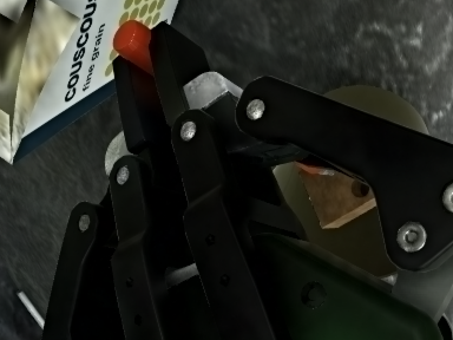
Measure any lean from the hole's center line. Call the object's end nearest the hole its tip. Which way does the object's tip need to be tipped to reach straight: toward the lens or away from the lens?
Toward the lens, by 2°.
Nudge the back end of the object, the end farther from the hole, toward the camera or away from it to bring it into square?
Away from it
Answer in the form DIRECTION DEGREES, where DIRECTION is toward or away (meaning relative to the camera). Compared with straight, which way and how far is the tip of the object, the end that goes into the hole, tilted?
away 2
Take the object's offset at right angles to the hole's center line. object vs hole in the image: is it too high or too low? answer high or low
high
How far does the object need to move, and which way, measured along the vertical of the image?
5 mm toward the bottom
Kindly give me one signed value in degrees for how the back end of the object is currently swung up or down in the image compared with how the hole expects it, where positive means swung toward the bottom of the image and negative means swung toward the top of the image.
-11°
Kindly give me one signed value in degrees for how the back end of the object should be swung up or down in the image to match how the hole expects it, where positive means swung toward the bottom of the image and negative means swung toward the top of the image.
+11°
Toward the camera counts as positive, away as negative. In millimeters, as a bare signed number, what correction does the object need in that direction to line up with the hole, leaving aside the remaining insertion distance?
2
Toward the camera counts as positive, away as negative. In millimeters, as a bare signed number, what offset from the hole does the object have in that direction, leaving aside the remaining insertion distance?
-2
